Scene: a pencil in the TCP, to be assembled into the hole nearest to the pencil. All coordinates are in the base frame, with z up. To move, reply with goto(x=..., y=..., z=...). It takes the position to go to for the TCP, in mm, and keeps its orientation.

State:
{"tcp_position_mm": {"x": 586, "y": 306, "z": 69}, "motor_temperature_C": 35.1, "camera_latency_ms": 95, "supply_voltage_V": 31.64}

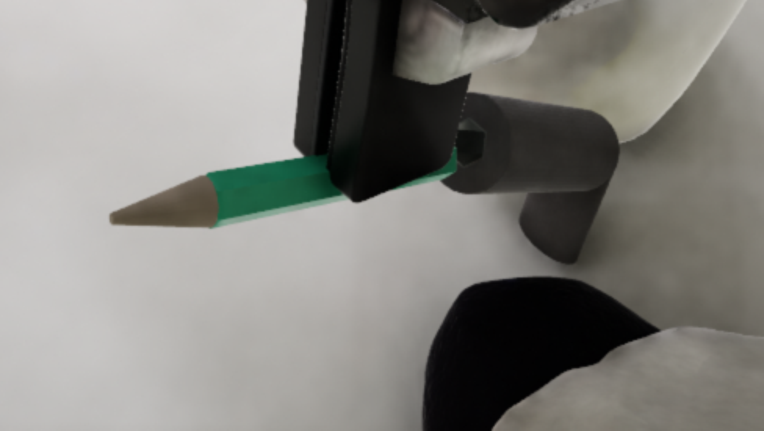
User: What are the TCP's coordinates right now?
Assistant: {"x": 586, "y": 306, "z": 69}

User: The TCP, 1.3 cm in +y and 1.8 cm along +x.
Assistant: goto(x=604, y=319, z=69)
